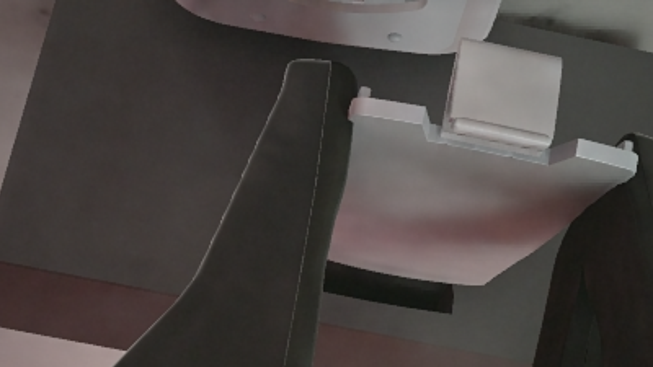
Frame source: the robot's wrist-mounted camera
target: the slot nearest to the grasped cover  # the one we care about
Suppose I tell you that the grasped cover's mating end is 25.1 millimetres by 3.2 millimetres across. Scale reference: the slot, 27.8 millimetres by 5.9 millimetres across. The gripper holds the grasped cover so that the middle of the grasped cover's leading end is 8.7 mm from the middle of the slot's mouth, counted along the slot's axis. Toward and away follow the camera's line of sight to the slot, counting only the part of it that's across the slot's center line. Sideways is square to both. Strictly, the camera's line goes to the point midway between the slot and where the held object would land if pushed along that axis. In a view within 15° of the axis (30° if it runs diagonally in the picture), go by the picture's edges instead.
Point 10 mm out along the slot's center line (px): (369, 246)
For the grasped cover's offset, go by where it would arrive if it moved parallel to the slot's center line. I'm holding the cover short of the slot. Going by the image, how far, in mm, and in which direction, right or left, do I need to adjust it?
3.1 mm, left
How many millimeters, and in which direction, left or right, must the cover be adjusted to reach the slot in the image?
3.1 mm, left
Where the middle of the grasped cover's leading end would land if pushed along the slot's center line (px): (375, 292)
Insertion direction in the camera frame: [-0.13, 0.39, 0.91]
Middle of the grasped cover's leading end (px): (387, 264)
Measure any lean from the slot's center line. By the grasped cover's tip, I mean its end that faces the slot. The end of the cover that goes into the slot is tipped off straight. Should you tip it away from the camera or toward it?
toward
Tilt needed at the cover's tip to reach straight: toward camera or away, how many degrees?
Toward, 16°
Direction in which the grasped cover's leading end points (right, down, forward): [-0.09, 0.12, 0.99]
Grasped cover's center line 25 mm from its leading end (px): (421, 223)
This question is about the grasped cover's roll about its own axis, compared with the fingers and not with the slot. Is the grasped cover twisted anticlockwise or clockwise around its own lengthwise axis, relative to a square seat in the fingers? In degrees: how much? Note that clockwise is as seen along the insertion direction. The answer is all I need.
Anticlockwise, 1°
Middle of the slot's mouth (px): (357, 279)
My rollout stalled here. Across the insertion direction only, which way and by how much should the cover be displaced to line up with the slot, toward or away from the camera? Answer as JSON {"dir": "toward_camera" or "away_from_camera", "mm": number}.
{"dir": "away_from_camera", "mm": 0.9}
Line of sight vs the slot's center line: 28°
